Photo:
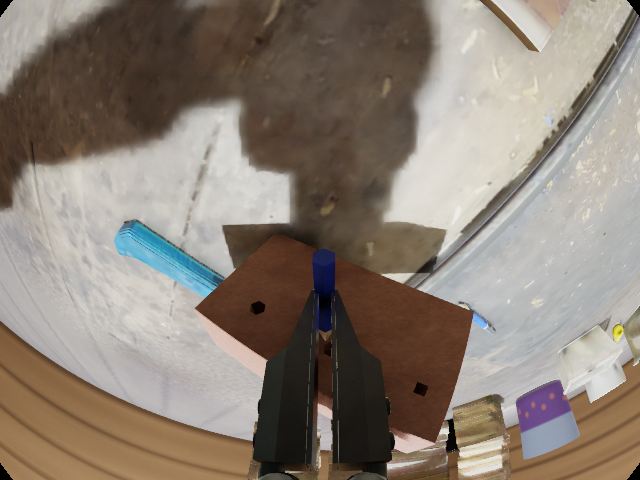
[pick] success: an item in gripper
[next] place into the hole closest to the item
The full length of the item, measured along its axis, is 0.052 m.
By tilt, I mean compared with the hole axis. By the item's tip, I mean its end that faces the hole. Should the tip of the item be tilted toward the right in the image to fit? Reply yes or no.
no
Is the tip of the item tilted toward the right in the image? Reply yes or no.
yes
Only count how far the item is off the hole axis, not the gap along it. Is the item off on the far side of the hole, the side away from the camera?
Yes
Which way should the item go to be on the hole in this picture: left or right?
right
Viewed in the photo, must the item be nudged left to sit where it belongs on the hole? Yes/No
No
